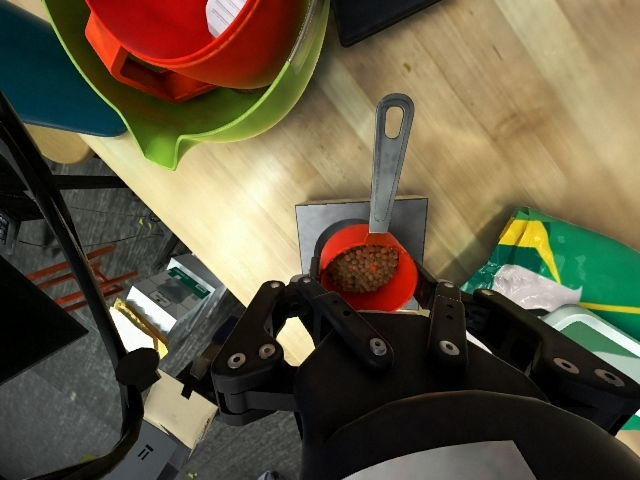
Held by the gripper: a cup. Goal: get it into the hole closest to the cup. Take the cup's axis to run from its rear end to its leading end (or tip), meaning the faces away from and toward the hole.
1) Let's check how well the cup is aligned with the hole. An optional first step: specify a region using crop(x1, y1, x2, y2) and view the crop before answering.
crop(250, 150, 440, 340)
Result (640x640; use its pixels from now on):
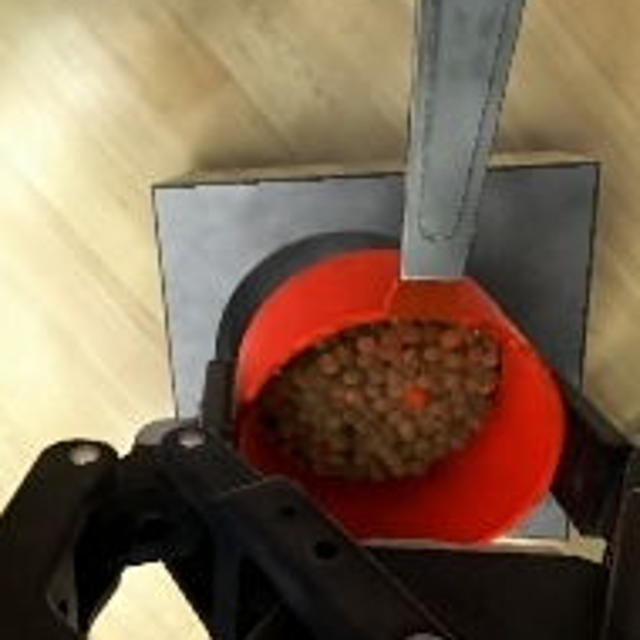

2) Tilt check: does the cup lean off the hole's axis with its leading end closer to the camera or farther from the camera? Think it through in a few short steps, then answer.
If it were straight, the cup would be seen about 23° from end-on
It's seen about 34° from end-on
Its rear end leans 34 - 23 = 11° farther from the camera, so its leading end points closer to the camera
Answer: Closer

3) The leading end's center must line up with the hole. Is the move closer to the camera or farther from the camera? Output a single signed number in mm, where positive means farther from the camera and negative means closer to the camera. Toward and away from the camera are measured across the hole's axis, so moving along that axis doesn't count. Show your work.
Leading end at [370, 372], hole at [348, 365]
Gap along the axis ≈ 10.8 mm
Pushed straight in, it lands at [370, 358]
Its miss has a component of 8.2 px closer to the camera
Scale that way ≈ 3.26 px/mm
Offset = 8.2 / 3.26 = 2.5 mm
Answer: 2.5

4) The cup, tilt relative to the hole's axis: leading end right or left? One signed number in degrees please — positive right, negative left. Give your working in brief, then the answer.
Leading end at [370, 372]
30 mm back along its center line: [393, 444]
If it were straight, that would be at [372, 424]
The difference has a component of 21.4 px right
At about 4.55 px/mm, that's 21.4 / 4.55 = 4.7 mm
Its rear end leans asin(4.7 / 30) = 9° that way, so its leading end points left
Answer: -9

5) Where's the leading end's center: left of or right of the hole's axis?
Right
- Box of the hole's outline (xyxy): [215, 231, 493, 485]
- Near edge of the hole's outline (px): [349, 230]
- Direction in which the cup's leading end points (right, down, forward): [0.02, -0.45, 0.90]
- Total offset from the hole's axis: 6.6 mm
